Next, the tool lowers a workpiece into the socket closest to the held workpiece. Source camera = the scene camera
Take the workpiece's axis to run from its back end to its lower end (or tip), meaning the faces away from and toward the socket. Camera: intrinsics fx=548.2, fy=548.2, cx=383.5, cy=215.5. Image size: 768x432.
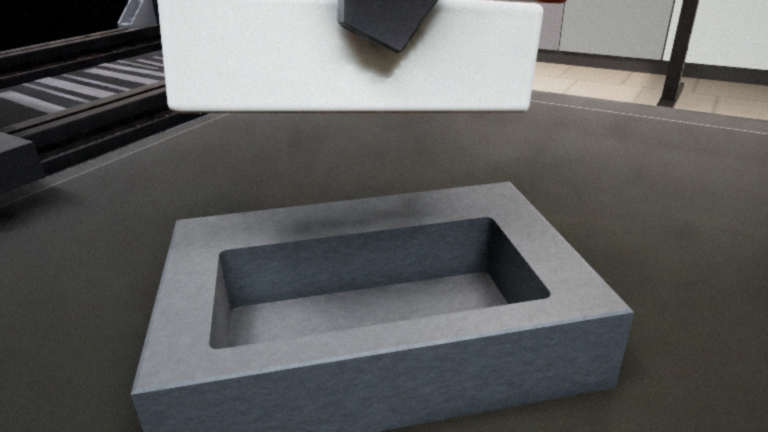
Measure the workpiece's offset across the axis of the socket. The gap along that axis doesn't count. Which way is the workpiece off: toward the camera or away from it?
Away from the camera, 9.7 mm.
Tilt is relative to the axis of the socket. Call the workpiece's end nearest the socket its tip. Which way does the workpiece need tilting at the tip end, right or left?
Right
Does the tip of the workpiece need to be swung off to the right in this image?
Yes.
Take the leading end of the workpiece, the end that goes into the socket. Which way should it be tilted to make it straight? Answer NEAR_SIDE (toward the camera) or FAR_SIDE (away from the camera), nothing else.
FAR_SIDE
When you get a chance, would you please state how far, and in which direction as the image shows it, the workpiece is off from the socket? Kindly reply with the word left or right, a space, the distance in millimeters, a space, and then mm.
left 3.8 mm
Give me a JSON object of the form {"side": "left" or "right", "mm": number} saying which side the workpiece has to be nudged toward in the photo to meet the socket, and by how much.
{"side": "right", "mm": 3.8}
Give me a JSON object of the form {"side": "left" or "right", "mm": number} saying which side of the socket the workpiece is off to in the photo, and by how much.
{"side": "left", "mm": 3.8}
